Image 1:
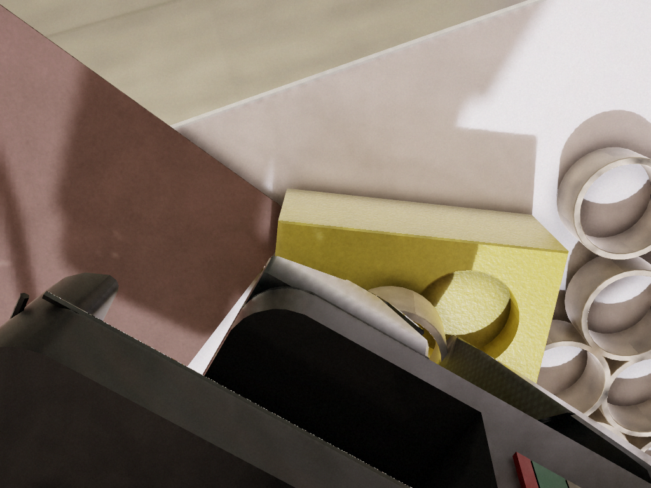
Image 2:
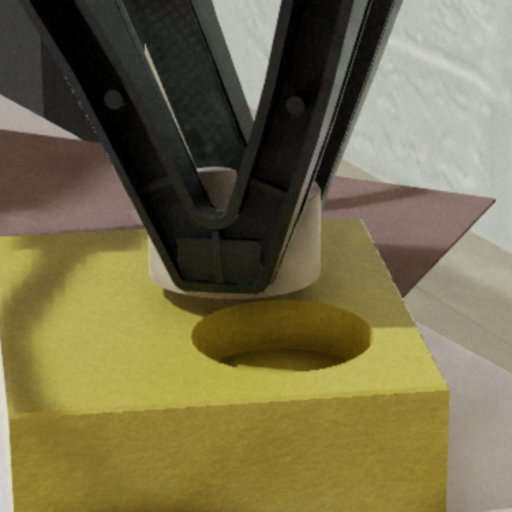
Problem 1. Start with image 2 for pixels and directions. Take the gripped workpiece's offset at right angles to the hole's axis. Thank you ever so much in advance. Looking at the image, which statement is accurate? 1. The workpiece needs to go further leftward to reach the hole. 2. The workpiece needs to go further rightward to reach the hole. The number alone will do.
2

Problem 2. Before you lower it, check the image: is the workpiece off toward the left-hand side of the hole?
Yes

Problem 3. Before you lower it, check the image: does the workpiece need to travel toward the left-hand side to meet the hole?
No

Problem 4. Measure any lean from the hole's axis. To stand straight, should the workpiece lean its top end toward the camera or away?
toward

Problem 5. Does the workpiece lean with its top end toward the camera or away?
away

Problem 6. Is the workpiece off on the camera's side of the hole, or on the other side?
the other side

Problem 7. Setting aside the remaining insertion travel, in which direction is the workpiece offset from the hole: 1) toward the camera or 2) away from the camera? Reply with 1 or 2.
2

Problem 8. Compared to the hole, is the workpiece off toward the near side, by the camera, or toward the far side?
Toward the far side, 16.9 mm.
